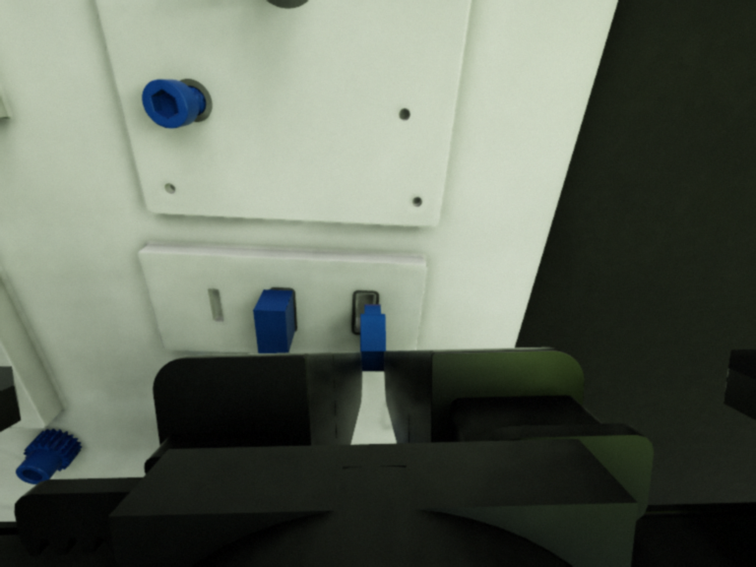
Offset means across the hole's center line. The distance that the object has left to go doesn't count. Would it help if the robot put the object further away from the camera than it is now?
No

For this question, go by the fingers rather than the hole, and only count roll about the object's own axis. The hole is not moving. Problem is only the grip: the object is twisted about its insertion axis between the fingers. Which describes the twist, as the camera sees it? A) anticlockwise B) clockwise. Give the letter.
B

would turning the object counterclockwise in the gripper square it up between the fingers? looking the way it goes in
yes

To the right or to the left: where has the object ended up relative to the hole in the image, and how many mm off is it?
To the right, 3 mm

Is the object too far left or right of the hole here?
right
